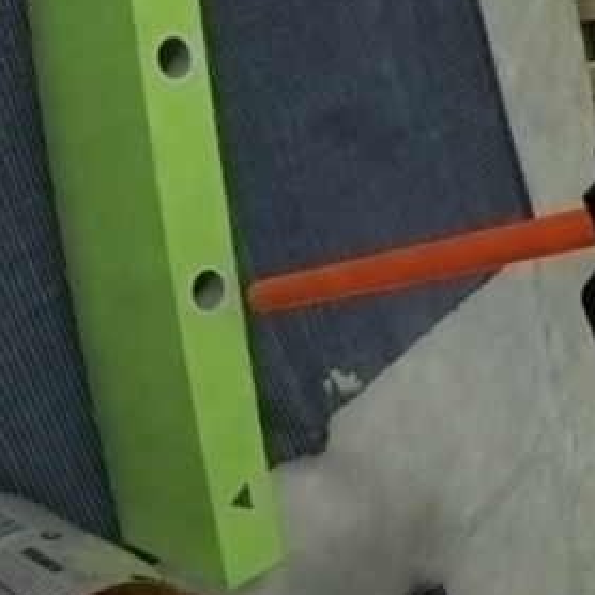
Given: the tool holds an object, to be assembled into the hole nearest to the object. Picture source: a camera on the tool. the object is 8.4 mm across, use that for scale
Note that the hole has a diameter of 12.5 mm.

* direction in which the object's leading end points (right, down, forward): [-0.68, 0.21, 0.71]
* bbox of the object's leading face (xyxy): [247, 282, 269, 311]
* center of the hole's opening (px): [208, 290]
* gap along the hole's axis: 19.9 mm
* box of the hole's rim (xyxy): [192, 269, 224, 311]
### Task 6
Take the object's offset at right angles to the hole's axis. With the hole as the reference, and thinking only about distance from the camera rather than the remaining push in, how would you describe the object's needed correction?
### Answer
Closer to the camera
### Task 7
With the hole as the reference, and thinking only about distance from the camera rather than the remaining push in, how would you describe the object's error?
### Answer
Further from the camera than the target
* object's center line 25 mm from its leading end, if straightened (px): [323, 304]
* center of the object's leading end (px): [258, 297]
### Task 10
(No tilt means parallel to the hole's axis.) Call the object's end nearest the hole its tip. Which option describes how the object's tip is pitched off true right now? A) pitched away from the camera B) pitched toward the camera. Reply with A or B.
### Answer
A
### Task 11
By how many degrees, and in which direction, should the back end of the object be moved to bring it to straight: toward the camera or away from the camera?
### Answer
4°, away from the camera
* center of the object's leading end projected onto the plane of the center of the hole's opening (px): [213, 291]
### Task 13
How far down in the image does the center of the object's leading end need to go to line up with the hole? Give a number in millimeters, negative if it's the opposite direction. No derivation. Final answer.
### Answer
-0.1
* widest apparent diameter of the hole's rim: 42 px
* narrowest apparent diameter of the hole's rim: 32 px
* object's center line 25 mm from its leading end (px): [319, 284]
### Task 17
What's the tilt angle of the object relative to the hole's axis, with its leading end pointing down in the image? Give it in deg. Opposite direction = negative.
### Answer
12
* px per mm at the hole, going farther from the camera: 2.6
